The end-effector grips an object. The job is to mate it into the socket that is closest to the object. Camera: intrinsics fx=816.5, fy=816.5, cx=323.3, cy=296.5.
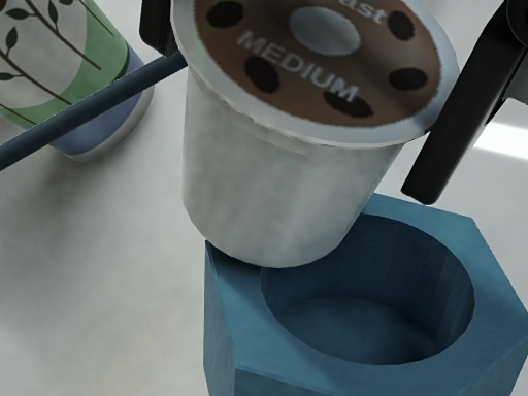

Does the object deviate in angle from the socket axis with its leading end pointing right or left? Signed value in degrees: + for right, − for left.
-10

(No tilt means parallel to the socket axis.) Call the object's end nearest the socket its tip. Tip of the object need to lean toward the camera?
Yes

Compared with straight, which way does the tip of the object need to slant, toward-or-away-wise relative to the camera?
Toward the camera

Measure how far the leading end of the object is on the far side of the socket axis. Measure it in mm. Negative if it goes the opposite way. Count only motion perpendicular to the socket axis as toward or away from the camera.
+14.6
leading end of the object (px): (266, 200)
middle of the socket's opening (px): (368, 282)
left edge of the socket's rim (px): (260, 266)
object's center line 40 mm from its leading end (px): (315, 53)
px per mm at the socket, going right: 4.8
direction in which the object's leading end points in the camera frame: [-0.27, 0.55, 0.79]
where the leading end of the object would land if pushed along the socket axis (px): (264, 221)
